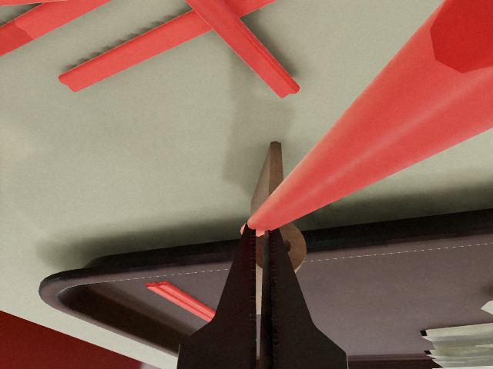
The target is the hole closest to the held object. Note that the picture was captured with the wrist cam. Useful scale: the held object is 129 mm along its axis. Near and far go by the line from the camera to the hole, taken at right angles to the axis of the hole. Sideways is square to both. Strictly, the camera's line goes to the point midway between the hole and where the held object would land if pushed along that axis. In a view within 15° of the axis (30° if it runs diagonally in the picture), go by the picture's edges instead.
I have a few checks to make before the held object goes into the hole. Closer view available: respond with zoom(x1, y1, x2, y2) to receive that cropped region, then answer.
zoom(180, 160, 310, 290)
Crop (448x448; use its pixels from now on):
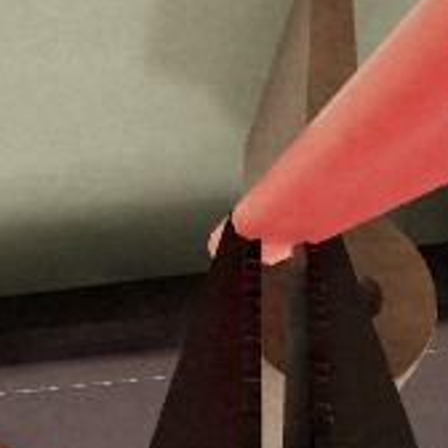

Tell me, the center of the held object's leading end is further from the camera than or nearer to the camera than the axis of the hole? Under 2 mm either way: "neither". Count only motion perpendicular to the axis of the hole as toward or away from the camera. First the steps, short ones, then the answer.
Leading end at (247, 246), hole at (336, 295)
Gap along the axis ≈ 1.5 mm
Pushed straight in, it lands at (244, 253)
Its miss has a component of 0.1 px further from the camera
Scale that way ≈ 10.79 px/mm
Offset = 0.1 / 10.79 = 0.0 mm
Final answer: neither

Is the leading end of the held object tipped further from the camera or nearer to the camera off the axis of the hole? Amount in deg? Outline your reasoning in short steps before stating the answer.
If it were straight, the held object would be seen about 25° from end-on
It's seen about 5° from end-on
Its tail end leans 25 - 5 = 20° nearer to the camera, so its leading end points further from the camera
Final answer: 20 degrees further

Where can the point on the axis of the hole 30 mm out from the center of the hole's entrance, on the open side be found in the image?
(422, 130)

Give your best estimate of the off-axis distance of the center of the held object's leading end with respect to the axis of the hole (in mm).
8.4
